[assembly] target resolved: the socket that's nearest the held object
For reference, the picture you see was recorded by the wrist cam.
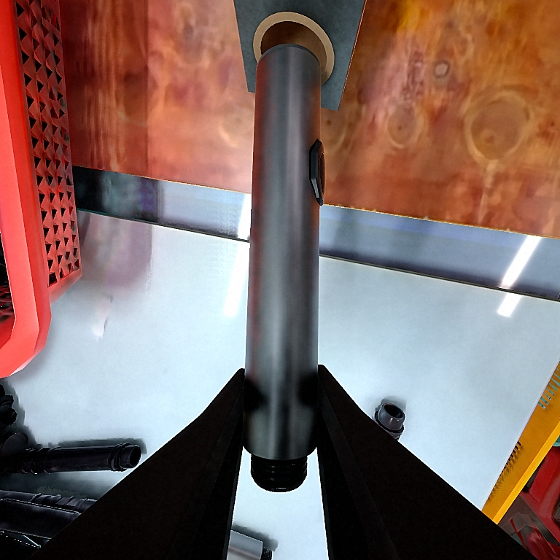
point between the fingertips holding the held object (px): [280, 378]
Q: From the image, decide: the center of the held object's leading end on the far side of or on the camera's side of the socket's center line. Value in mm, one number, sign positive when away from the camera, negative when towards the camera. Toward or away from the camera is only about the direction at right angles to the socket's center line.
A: 0.3
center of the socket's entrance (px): [293, 57]
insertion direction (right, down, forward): [0.25, -0.96, 0.15]
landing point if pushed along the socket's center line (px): [292, 57]
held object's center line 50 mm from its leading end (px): [285, 193]
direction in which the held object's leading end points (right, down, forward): [0.03, -0.99, 0.11]
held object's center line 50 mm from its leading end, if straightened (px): [255, 186]
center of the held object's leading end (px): [288, 72]
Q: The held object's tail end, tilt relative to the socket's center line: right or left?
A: right
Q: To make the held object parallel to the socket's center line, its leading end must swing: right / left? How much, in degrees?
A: right, 13.4°
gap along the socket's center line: 7.1 mm
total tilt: 13.4°
